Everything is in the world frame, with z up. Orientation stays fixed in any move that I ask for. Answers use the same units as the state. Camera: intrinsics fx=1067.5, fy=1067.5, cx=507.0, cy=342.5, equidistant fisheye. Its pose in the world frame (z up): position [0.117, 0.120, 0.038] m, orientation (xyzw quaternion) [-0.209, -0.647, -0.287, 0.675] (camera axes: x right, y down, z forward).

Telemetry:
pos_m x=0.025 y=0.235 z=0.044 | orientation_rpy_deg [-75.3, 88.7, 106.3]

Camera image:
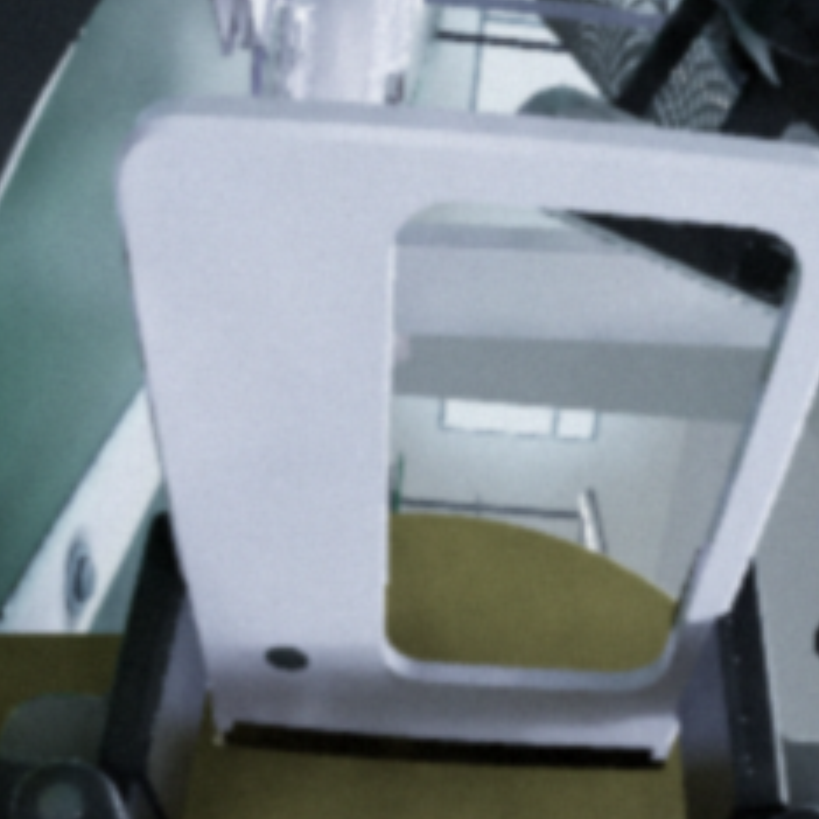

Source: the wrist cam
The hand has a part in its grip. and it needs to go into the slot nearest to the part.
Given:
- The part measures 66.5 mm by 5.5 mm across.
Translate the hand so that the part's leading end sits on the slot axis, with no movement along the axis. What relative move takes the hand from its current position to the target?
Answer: x=0.000 y=0.000 z=0.000
